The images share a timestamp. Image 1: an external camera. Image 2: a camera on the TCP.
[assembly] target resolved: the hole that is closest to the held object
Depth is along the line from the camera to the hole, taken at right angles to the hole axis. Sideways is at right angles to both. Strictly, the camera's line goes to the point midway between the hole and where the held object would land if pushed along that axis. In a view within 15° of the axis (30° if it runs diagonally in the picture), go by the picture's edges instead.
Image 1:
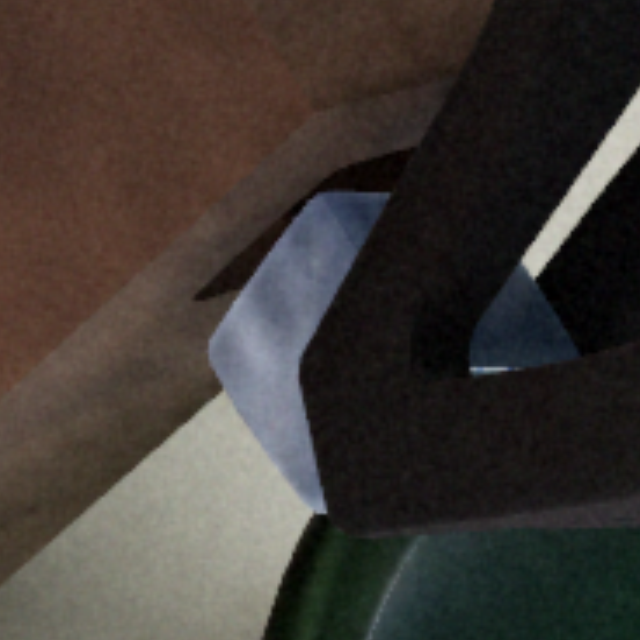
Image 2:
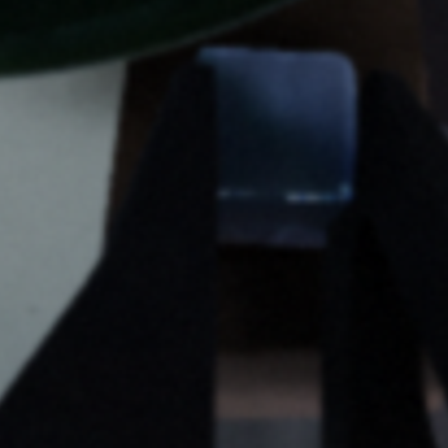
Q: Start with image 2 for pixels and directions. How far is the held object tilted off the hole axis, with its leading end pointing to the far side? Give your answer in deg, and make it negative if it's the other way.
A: 13.3

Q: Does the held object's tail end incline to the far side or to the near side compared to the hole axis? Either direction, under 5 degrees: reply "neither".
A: Near side

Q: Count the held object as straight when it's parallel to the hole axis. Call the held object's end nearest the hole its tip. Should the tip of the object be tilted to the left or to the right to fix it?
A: The tip should be tilted to the right.

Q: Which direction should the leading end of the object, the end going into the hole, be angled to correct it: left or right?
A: right

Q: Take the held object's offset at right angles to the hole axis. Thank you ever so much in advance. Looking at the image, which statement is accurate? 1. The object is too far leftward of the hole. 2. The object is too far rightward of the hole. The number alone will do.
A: 2

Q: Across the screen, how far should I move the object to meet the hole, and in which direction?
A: 3 mm to the left

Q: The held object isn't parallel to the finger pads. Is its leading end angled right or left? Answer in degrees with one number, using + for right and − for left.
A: 8.5
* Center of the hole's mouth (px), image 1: (333, 216)
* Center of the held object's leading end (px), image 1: (334, 263)
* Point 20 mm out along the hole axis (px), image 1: (473, 436)
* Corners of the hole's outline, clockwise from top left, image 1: (179, 307), (334, 168), (485, 127), (332, 262)
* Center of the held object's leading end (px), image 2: (260, 176)
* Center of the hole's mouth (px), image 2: (239, 191)
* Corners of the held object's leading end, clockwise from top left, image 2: (189, 105), (334, 114), (335, 250), (180, 242)
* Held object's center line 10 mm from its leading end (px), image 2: (266, 147)
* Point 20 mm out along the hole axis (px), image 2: (207, 103)
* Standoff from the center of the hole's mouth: 4 mm
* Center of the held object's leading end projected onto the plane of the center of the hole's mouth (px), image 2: (264, 190)
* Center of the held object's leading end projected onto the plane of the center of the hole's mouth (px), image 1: (309, 223)
